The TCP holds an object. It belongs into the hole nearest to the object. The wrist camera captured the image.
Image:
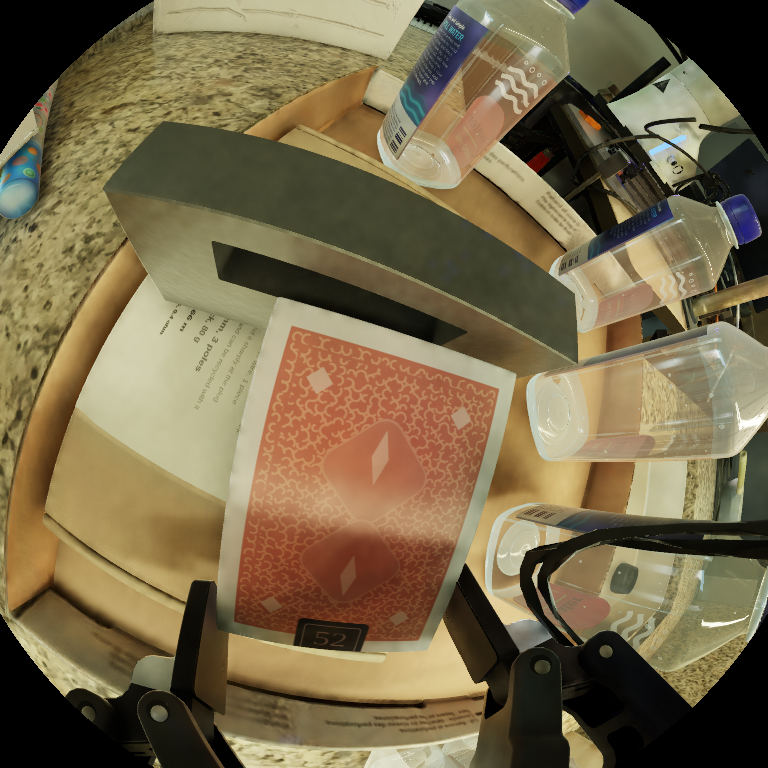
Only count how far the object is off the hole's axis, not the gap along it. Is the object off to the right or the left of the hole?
It's off to the right.
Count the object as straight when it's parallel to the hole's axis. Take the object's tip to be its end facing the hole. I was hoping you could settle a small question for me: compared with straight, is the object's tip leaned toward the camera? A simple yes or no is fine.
Yes
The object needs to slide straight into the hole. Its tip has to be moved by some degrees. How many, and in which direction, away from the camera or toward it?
9 degrees, away from the camera.
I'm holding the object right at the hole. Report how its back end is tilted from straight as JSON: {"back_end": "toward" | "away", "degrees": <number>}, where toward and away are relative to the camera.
{"back_end": "away", "degrees": 9}
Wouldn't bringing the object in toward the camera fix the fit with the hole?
Yes
